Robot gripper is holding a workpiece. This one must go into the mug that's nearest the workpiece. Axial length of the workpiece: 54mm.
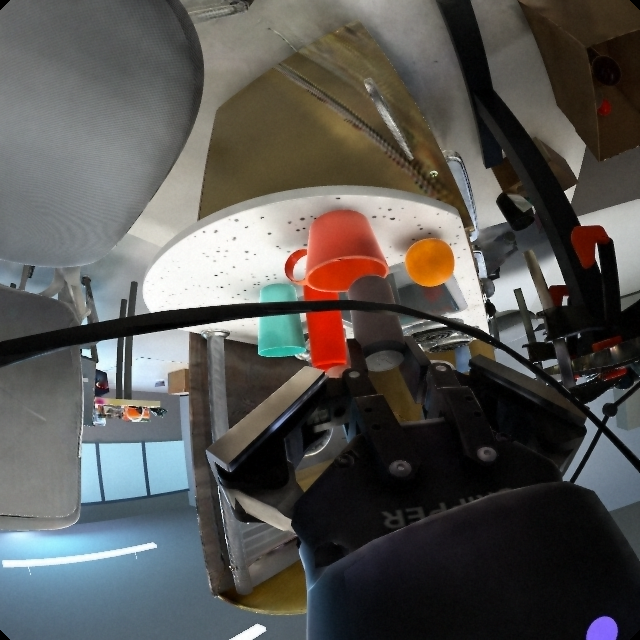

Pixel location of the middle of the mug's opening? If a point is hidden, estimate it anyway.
(347, 276)
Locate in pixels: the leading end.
(368, 287)
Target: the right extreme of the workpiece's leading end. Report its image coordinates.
(387, 284)
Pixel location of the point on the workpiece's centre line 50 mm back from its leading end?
(381, 354)
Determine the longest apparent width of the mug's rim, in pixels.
78 px
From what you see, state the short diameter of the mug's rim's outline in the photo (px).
32 px
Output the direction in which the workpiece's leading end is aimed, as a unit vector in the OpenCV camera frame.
[-0.05, -0.79, 0.61]
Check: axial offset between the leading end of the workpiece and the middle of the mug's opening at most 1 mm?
No
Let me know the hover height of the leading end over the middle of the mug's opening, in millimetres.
14.4 mm
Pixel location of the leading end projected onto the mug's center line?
(350, 295)
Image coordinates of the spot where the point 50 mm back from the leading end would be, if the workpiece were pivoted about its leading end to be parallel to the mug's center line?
(380, 365)
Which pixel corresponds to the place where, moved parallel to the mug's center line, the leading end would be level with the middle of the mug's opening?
(365, 266)
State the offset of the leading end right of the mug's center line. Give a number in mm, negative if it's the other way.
12.8
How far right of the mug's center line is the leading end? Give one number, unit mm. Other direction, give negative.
12.8
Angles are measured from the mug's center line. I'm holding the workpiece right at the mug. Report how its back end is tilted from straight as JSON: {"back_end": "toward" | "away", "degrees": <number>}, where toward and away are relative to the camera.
{"back_end": "toward", "degrees": 21}
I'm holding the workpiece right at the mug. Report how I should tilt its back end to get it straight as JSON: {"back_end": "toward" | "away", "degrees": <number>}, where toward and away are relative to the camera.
{"back_end": "away", "degrees": 21}
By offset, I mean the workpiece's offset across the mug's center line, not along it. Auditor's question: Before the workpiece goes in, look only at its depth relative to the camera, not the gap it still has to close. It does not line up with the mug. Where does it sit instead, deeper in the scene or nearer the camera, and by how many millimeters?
Nearer the camera, 10.7 mm
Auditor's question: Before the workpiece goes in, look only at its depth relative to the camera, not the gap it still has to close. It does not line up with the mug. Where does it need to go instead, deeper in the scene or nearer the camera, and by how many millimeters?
Deeper in the scene, 10.7 mm
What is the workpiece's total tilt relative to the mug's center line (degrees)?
21°
